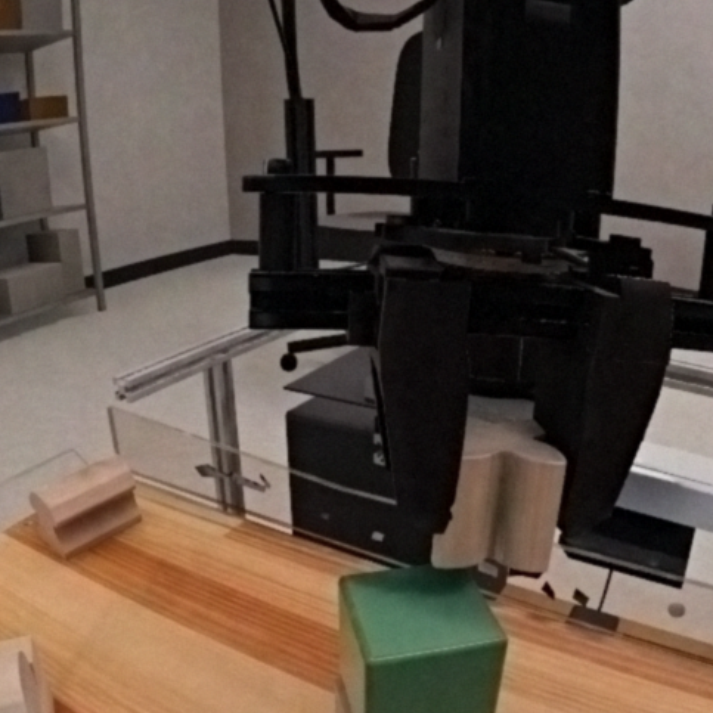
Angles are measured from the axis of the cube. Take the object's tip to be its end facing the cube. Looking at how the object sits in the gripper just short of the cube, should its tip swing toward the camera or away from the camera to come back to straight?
Its tip should swing 3° away from the camera.
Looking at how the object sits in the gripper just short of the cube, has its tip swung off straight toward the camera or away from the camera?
Its tip has swung 3° toward the camera.
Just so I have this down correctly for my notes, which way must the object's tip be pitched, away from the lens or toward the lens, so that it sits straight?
Away
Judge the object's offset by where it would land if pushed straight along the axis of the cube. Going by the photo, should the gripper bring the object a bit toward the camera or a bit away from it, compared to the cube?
A bit toward the camera, 15 mm.
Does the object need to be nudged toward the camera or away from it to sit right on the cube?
Toward it
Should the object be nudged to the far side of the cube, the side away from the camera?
No
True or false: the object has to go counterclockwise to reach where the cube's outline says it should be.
True.
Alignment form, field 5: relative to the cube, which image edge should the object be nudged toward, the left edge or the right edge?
Left edge
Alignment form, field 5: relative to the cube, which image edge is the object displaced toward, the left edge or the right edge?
Right edge
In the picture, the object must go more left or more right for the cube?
More left
